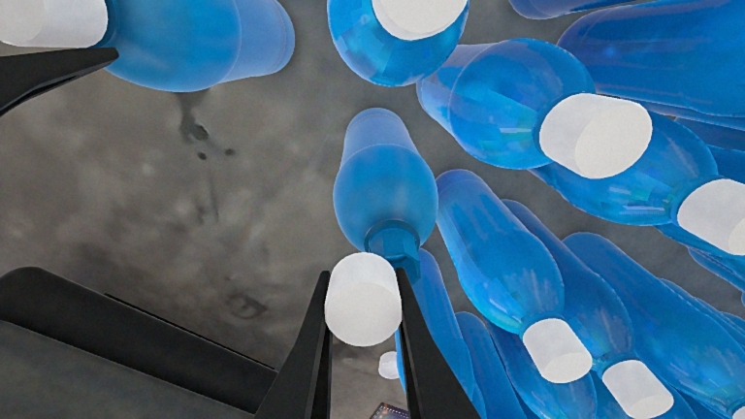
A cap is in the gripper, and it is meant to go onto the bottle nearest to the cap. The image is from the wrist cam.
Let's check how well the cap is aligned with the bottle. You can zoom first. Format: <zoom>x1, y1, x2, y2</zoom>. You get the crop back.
<zoom>280, 170, 460, 350</zoom>
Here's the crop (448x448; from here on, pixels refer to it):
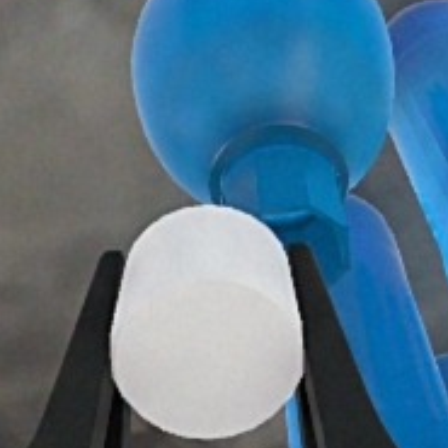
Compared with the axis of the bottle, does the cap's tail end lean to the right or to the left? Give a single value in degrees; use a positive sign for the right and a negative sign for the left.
1
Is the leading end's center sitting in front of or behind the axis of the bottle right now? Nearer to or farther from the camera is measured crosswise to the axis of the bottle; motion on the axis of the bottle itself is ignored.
in front
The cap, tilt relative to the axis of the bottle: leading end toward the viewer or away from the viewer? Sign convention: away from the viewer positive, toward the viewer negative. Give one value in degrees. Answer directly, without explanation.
12
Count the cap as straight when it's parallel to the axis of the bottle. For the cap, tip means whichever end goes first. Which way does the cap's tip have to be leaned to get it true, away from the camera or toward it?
Toward
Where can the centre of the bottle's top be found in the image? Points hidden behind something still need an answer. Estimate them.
[289, 255]
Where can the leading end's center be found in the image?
[207, 282]
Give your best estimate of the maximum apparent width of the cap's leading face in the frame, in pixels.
168 px
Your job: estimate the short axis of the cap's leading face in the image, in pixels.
148 px
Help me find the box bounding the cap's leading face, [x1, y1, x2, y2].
[123, 204, 291, 354]
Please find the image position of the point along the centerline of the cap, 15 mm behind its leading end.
[207, 328]
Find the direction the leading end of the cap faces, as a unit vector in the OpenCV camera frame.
[-0.03, -0.27, 0.96]
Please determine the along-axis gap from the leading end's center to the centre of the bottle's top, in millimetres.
9.5 mm
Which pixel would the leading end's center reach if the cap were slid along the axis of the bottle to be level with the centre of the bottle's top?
[207, 248]
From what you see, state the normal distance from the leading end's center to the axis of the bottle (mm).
16.2 mm
